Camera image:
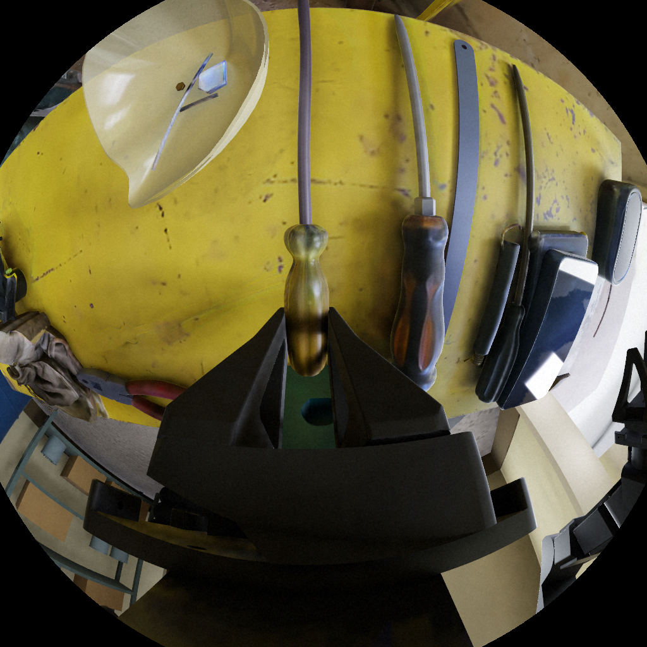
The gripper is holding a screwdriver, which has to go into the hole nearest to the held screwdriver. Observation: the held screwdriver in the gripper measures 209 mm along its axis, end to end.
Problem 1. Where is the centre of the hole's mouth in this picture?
[320, 410]

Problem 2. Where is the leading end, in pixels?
[308, 370]

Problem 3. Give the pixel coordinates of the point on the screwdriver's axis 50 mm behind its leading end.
[304, 275]

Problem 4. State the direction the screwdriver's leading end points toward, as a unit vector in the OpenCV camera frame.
[0.01, 0.90, 0.44]

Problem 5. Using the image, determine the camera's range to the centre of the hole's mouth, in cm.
14.7 cm

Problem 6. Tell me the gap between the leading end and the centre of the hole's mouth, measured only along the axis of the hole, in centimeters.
2.90 cm

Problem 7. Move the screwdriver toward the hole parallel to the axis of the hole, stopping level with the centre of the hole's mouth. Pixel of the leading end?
[310, 407]

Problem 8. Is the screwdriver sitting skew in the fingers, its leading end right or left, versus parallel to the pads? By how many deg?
right, 1.0°

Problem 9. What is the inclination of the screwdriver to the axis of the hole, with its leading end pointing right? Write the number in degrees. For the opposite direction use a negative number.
-0.4

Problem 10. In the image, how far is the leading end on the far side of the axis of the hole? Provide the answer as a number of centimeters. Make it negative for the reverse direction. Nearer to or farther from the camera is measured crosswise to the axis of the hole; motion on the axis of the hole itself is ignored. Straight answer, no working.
+0.28

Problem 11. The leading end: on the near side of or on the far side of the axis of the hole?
far side

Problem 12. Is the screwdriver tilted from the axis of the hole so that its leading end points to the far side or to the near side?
near side
